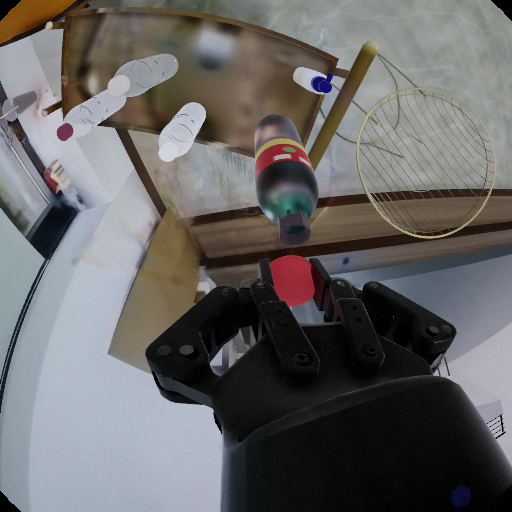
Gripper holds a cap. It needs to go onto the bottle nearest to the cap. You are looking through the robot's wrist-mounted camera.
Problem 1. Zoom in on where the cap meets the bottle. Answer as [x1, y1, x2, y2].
[230, 210, 350, 330]
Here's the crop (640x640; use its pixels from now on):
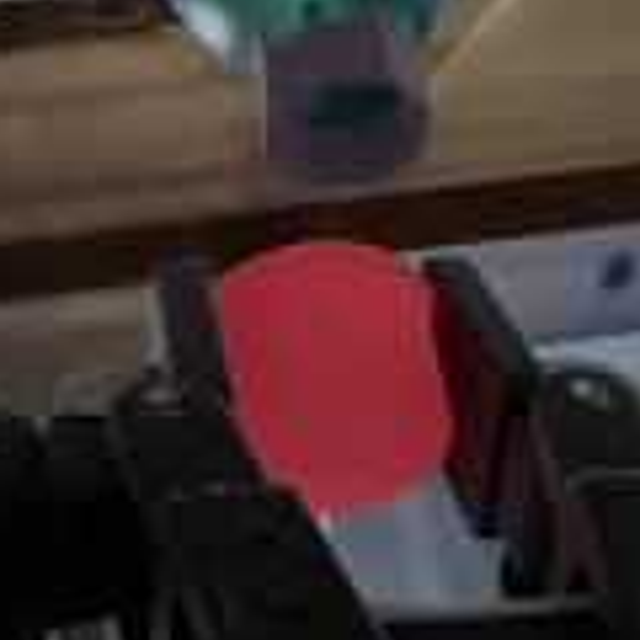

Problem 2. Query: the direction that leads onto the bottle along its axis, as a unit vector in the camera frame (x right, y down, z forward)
[-0.02, -0.77, 0.63]

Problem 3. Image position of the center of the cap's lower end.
(314, 325)

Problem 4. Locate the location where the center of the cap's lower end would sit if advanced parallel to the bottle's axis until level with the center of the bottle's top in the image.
(289, 141)

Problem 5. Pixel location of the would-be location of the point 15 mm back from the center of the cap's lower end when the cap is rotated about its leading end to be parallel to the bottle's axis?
(325, 422)

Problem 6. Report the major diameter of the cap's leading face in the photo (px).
248

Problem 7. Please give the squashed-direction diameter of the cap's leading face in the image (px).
158

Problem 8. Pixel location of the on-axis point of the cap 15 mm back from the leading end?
(327, 417)

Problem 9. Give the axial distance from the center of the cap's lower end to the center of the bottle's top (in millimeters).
34

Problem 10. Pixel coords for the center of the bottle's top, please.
(346, 135)

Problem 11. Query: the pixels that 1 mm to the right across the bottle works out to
6.7

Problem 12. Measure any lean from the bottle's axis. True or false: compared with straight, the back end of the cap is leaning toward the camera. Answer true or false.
true

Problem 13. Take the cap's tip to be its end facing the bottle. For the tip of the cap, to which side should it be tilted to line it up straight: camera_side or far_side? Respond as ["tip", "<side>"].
["tip", "camera_side"]
